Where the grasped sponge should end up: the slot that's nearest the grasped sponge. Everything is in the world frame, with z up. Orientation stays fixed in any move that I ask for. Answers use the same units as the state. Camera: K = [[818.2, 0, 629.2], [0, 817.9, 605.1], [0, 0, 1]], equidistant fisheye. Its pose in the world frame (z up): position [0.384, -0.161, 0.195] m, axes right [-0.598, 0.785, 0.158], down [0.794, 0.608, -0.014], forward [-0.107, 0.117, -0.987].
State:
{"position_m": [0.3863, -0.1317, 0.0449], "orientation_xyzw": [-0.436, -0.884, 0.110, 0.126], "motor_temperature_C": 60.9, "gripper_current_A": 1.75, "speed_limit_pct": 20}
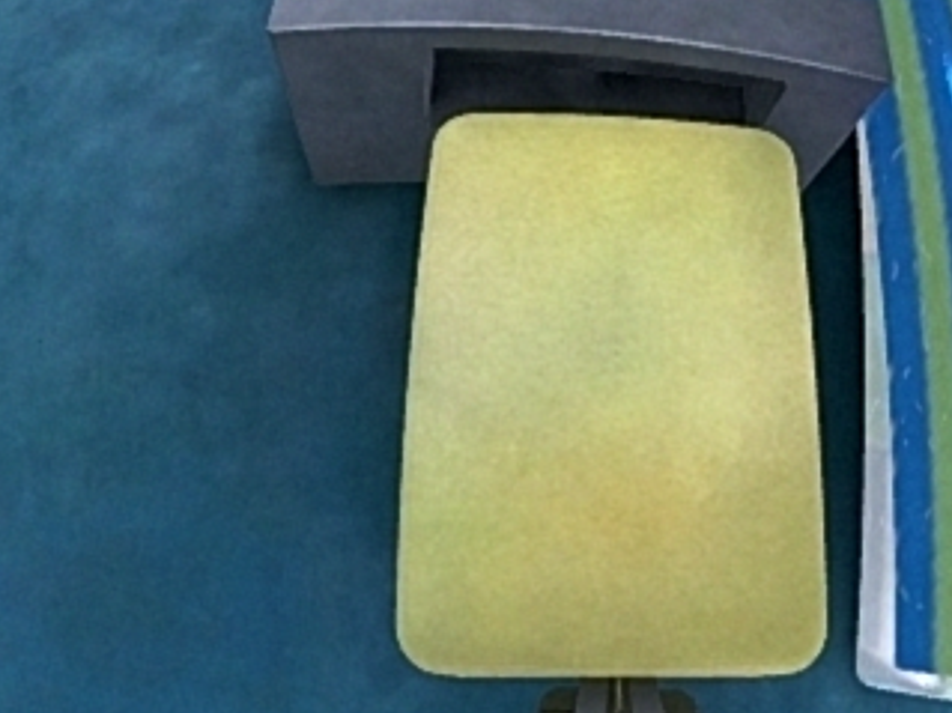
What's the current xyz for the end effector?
[0.3863, -0.1317, 0.0449]
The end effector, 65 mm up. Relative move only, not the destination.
[0.0000, 0.0000, 0.0650]
